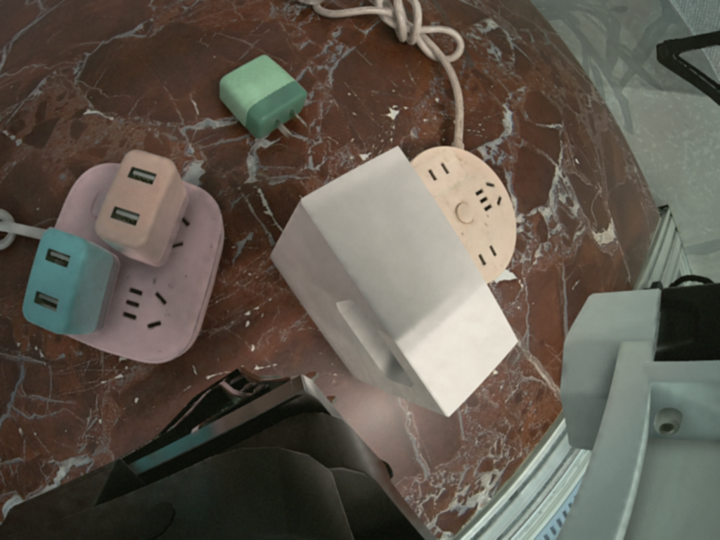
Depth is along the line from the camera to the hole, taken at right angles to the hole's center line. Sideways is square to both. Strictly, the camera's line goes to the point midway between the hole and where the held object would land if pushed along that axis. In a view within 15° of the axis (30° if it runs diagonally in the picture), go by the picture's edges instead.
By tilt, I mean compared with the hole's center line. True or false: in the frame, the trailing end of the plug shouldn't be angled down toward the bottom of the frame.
True
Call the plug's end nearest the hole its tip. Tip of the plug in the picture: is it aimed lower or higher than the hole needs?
higher
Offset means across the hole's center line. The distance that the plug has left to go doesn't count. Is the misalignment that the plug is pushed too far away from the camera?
No
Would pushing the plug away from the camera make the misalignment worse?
No
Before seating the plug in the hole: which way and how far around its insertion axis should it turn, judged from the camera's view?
counterclockwise 10°
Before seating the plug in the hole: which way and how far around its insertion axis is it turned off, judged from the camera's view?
clockwise 10°
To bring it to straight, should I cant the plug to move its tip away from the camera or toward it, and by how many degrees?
Tip toward the camera, 23°
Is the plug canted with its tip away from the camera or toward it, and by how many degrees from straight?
Tip away from the camera, 23°
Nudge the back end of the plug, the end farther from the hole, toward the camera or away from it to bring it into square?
Away from it
